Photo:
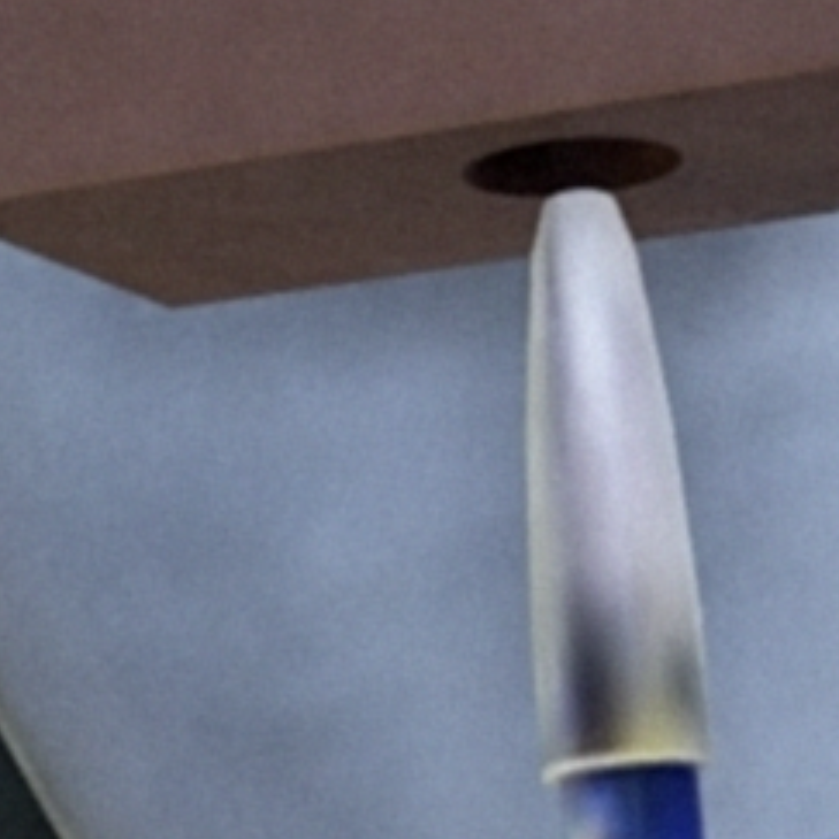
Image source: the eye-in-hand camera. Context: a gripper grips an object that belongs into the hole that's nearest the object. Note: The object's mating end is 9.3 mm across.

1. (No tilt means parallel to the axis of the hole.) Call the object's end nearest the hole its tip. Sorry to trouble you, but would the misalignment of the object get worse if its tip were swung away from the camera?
Yes
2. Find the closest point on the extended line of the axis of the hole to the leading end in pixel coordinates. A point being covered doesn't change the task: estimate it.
(575, 203)
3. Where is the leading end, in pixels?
(578, 197)
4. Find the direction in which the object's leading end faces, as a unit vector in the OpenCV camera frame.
[-0.10, -0.95, 0.29]
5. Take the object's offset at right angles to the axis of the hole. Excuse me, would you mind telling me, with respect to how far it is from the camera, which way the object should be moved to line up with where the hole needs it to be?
Farther from the camera
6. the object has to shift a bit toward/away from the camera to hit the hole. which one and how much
away, 1.5 mm
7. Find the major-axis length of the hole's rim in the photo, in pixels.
222
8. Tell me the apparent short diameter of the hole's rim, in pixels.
59
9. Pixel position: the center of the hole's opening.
(572, 168)
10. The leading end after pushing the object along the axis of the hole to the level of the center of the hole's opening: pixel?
(575, 161)
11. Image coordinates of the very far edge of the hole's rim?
(575, 196)
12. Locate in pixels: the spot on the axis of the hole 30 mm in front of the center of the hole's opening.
(613, 644)
